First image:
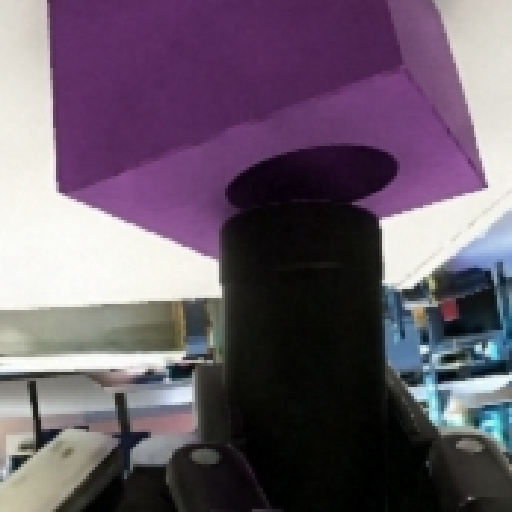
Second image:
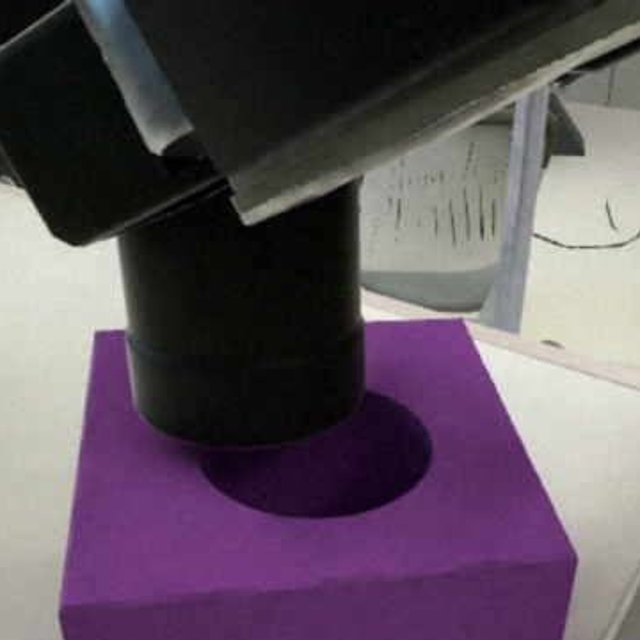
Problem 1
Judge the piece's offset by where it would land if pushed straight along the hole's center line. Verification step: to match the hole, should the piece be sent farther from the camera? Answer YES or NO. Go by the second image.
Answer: NO

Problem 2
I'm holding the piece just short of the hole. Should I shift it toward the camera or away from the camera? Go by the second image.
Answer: I should shift it toward the camera.

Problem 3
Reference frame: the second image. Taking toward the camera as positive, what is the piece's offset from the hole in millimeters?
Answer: -6.3 mm

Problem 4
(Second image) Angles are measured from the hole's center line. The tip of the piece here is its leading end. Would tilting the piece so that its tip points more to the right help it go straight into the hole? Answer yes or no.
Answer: no

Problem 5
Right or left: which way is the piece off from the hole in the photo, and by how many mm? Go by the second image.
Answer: Left, 8.8 mm

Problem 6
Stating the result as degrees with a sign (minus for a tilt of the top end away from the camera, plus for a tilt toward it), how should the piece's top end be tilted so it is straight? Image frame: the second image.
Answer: +7°

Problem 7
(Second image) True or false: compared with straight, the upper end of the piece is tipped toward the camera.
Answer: False

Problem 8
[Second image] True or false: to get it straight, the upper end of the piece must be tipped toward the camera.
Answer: True
